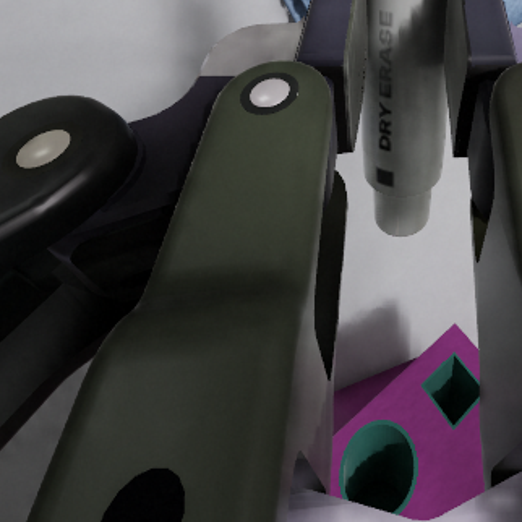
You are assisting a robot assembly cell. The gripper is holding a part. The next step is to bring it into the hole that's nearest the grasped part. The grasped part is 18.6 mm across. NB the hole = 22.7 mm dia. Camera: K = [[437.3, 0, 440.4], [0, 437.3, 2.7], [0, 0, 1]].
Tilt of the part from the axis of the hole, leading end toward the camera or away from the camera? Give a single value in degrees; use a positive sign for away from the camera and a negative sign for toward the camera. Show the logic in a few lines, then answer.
Leading end at (401, 216)
50 mm back along its center line: (407, 23)
If it were straight, that would be at (412, 25)
The difference has a component of 1.9 px away from the camera
At about 1.96 px/mm, that's 1.9 / 1.96 = 1.0 mm
Its tail end leans asin(1.0 / 50) = 1° that way, so its leading end points toward the camera
=> -1
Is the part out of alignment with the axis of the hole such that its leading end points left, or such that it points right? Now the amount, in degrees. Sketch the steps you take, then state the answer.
Leading end at (401, 216)
50 mm back along its center line: (407, 23)
If it were straight, that would be at (412, 25)
The difference has a component of 5.9 px left
At about 4.98 px/mm, that's 5.9 / 4.98 = 1.2 mm
Its tail end leans asin(1.2 / 50) = 1° that way, so its leading end points right
=> right, 1 deg
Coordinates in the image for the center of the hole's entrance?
(379, 468)
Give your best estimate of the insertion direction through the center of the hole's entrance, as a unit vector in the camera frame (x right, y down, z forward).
[-0.07, 0.94, 0.35]
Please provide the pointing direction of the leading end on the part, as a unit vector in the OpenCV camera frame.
[-0.05, 0.94, 0.33]
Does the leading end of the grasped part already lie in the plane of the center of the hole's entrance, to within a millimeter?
no
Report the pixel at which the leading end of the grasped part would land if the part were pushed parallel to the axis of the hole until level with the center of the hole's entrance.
(387, 470)
